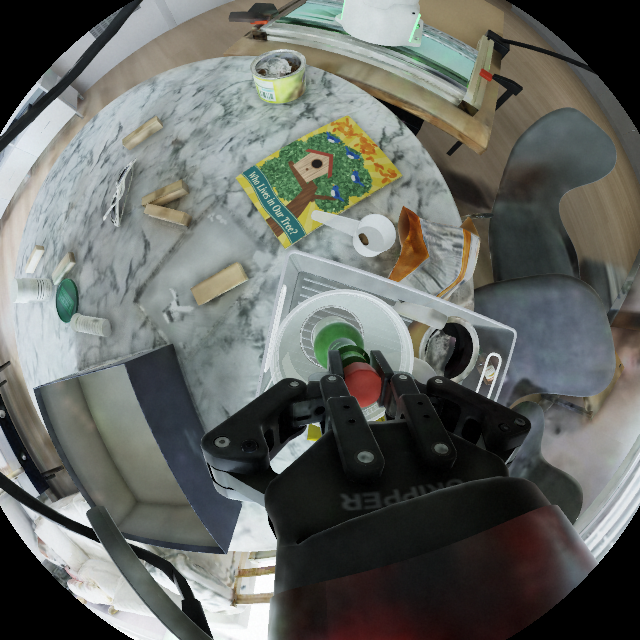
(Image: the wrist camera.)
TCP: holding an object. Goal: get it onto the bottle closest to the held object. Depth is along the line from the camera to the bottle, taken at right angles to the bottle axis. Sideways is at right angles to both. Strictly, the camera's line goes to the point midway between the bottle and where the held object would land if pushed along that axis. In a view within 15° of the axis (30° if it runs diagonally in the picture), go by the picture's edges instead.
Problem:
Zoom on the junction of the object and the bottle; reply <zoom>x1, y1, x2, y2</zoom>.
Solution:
<zoom>300, 330, 400, 430</zoom>
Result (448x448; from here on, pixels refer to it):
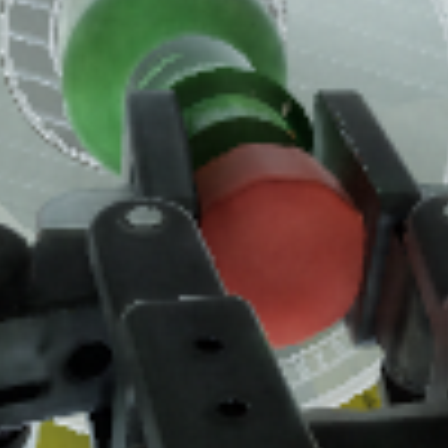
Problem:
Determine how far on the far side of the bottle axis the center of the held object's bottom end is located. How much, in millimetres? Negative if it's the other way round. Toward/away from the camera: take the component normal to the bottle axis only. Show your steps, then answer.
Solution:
Leading end at (259, 225), bottle at (240, 190)
Gap along the axis ≈ 2.0 mm
Pushed straight on, it lands at (256, 220)
Its miss has a component of 34.8 px to the far side
Scale that way ≈ 6.89 px/mm
Offset = 34.8 / 6.89 = 5.1 mm
Answer: 5.1
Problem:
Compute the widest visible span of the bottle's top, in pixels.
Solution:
150
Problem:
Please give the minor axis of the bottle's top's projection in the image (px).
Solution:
141
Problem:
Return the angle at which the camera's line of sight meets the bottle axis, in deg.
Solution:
19
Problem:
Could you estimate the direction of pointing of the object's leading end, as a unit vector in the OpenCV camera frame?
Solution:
[-0.04, -0.13, 0.99]
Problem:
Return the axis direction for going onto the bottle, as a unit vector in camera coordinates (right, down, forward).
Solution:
[-0.02, -0.08, 1.00]
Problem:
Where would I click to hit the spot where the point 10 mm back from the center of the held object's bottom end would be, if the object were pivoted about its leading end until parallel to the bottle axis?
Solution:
(272, 250)
